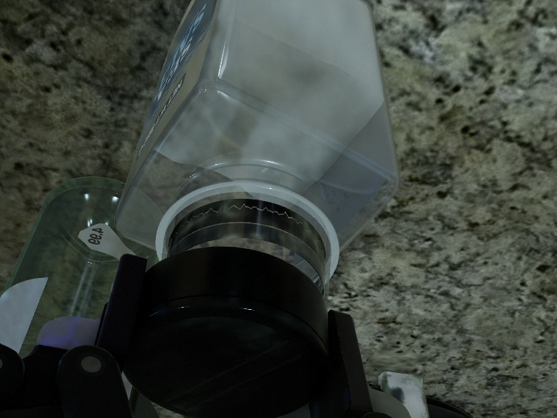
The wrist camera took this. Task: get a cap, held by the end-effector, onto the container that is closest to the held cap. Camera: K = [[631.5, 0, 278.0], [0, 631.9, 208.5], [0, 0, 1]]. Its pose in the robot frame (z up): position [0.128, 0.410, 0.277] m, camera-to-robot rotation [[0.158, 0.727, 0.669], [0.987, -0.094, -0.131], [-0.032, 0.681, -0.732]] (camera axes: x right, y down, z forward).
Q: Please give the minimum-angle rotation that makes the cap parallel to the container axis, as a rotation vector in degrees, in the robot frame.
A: [0, 0, 0]

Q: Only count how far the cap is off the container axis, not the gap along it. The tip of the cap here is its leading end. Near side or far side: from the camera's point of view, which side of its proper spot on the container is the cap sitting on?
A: Far side

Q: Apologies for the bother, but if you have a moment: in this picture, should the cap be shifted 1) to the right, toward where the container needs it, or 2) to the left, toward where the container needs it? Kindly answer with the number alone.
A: 1

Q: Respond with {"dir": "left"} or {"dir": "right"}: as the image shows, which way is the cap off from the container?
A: {"dir": "left"}

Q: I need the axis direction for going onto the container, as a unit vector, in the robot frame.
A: [0.00, 0.00, -1.00]
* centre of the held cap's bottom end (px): (230, 312)
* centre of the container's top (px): (243, 294)
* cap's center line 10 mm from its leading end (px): (226, 341)
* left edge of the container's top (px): (157, 285)
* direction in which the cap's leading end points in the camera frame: [0.04, -0.68, 0.73]
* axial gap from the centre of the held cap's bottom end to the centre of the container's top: 5 mm
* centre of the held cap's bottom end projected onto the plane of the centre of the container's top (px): (231, 297)
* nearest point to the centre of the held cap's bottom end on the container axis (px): (242, 308)
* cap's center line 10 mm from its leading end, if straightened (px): (227, 341)
